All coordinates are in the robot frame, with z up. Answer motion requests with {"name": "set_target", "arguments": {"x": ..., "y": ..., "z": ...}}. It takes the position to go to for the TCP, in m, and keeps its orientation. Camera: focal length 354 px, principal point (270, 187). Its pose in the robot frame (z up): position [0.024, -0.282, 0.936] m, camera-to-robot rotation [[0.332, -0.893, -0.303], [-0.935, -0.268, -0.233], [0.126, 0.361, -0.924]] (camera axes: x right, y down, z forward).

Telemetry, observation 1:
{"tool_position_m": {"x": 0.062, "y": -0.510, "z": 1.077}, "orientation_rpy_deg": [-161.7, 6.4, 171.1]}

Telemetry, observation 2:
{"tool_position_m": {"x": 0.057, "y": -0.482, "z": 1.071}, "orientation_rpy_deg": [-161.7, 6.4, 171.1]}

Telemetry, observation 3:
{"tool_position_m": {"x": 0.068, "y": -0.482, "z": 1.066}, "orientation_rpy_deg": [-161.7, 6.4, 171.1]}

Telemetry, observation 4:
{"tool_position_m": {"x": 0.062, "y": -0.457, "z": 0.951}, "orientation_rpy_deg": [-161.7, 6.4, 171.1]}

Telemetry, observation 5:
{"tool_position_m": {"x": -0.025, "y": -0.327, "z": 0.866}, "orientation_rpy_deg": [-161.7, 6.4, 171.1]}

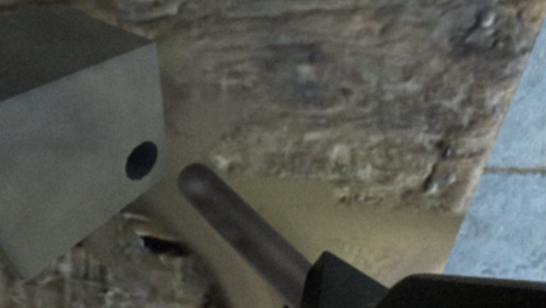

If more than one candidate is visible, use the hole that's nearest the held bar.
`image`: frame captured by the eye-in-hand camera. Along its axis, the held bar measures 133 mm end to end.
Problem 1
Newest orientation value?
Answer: [-161.7, 6.4, 171.1]
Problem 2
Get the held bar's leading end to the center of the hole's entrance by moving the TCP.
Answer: {"name": "set_target", "arguments": {"x": -0.028, "y": -0.313, "z": 0.859}}
